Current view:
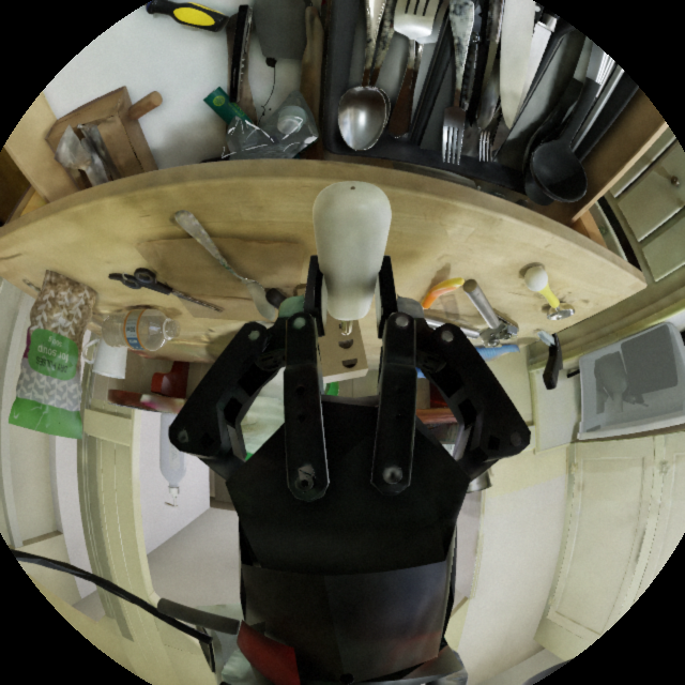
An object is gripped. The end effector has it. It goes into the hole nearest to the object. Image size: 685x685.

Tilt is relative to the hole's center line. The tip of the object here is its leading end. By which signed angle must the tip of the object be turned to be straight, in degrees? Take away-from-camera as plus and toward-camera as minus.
-3°

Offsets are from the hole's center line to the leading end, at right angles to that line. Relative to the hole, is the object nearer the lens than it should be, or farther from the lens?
Farther
